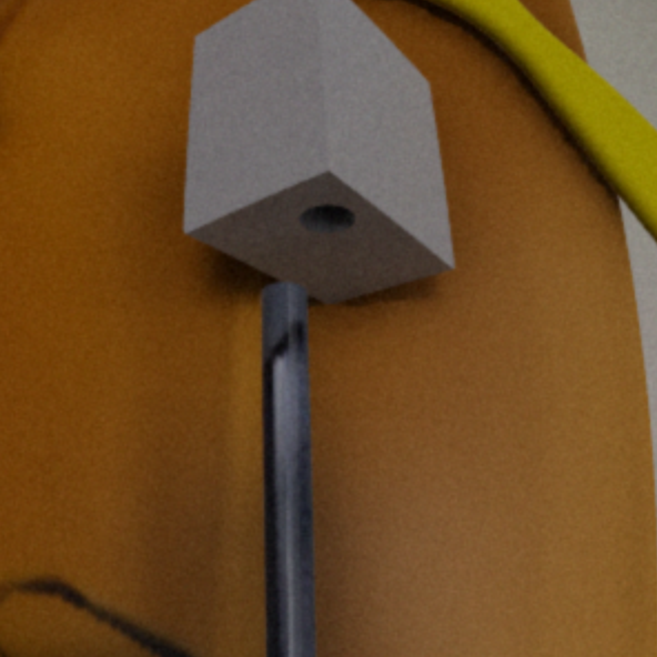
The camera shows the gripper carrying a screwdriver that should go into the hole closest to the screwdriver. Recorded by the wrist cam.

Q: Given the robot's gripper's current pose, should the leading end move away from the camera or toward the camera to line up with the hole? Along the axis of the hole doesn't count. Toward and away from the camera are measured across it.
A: Toward
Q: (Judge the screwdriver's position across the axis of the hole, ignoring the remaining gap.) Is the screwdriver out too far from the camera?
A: Yes
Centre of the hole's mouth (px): (327, 219)
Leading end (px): (283, 292)
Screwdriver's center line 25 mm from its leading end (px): (287, 450)
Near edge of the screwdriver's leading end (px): (282, 282)
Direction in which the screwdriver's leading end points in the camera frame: [-0.02, -0.98, 0.19]
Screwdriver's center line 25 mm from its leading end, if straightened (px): (286, 450)
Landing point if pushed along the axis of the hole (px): (282, 236)
